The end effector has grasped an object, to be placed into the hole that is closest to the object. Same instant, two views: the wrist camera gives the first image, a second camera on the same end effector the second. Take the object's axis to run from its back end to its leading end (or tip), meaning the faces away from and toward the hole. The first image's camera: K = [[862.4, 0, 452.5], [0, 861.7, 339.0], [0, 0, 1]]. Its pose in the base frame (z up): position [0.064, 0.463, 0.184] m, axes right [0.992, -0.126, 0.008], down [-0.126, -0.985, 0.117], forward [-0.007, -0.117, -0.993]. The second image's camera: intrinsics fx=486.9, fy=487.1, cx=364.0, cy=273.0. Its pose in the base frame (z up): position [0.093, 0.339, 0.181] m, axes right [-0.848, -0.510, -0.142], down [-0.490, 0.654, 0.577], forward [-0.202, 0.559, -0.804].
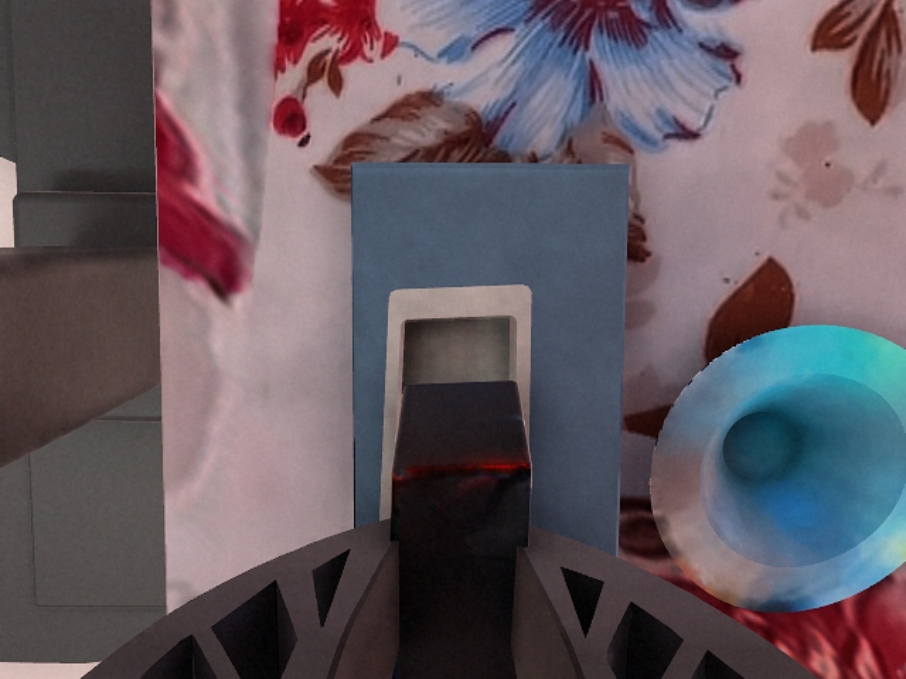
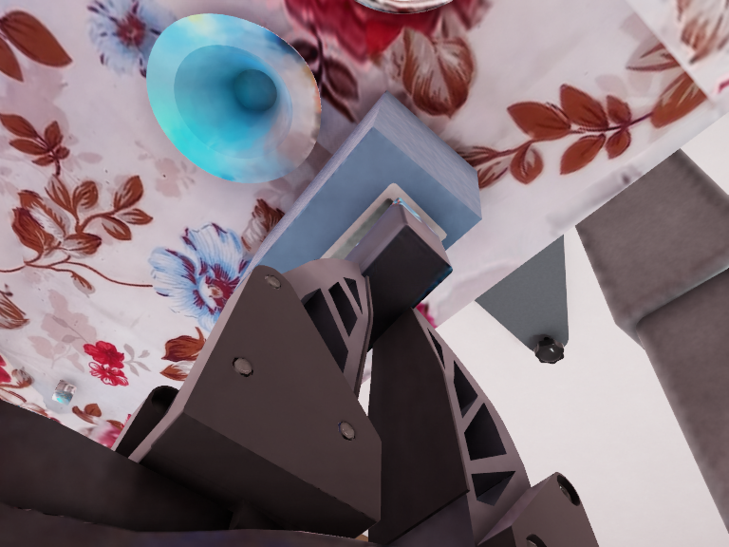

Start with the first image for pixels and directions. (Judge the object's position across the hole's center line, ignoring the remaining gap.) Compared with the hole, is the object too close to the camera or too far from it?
Too far
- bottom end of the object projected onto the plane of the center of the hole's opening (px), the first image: (453, 488)
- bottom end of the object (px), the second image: (375, 264)

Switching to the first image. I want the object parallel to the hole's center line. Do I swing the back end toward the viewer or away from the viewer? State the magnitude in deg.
toward, 14°
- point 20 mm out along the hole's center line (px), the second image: (359, 296)
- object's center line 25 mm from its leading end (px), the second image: (379, 301)
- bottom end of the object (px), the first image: (454, 506)
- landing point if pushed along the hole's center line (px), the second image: (379, 248)
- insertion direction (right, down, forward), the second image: [0.14, -0.58, 0.80]
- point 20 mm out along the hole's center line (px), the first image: (453, 487)
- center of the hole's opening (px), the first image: (452, 452)
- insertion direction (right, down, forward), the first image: [-0.01, -0.12, 0.99]
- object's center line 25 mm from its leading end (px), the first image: (454, 611)
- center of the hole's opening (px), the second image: (368, 260)

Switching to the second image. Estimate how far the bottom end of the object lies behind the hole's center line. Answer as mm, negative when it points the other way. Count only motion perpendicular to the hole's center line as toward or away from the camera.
-5.5

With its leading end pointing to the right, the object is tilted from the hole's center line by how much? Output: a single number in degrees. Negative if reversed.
-7
